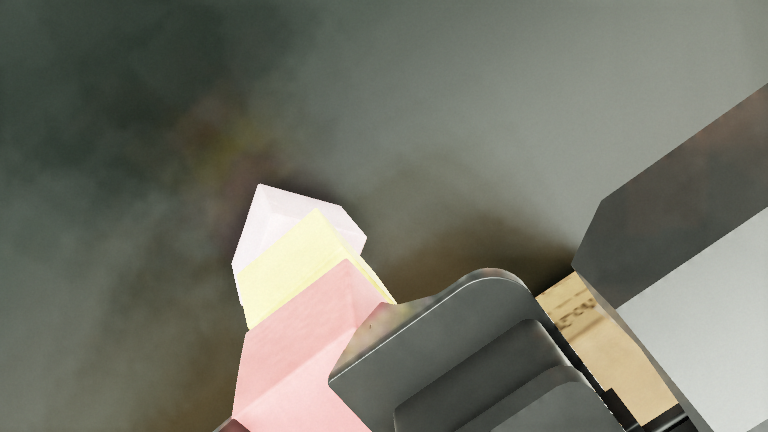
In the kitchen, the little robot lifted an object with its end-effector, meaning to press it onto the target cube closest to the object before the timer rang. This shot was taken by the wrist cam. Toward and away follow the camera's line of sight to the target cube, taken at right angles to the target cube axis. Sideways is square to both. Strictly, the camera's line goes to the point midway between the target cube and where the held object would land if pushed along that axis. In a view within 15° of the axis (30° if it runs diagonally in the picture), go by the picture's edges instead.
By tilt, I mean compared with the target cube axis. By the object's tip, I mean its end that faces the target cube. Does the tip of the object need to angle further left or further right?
Further left
